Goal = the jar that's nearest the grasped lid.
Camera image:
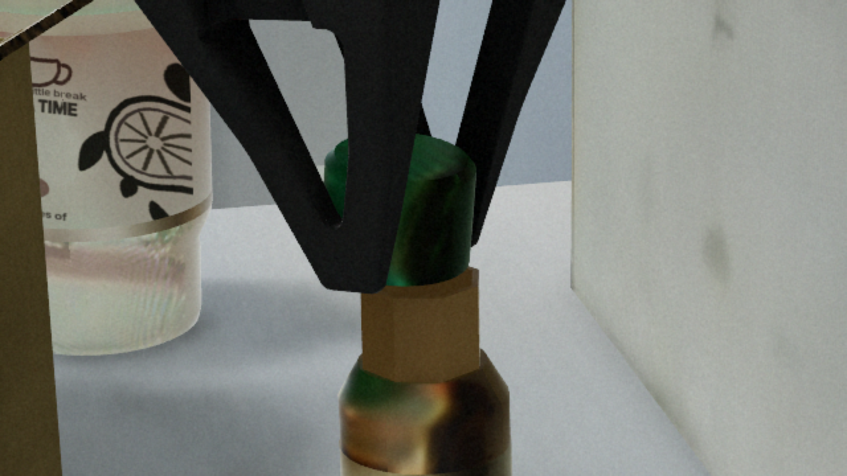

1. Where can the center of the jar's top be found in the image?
(419, 277)

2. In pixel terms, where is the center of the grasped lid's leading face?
(394, 256)

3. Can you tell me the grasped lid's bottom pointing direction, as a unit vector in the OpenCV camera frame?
[-0.08, 0.92, 0.39]

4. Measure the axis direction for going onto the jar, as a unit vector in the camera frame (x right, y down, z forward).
[0.03, 0.95, 0.32]

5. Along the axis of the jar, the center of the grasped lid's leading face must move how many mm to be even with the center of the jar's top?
6.1 mm

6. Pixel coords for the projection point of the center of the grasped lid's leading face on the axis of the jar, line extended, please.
(418, 250)

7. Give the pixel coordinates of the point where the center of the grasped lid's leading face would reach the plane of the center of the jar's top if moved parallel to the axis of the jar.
(395, 283)

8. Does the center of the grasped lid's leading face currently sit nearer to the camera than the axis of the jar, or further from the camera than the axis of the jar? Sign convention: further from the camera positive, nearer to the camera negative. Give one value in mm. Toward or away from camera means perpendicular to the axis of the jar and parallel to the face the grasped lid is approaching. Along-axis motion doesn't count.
-3.2

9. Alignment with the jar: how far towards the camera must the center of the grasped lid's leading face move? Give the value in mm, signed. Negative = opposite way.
-3.2

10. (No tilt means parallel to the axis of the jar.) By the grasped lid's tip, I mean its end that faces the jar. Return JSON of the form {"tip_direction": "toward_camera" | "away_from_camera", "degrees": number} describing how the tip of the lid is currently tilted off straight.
{"tip_direction": "away_from_camera", "degrees": 4}

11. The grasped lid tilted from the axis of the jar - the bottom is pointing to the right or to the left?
left

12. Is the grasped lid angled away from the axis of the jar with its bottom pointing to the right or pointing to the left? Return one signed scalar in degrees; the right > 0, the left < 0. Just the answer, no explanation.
-6
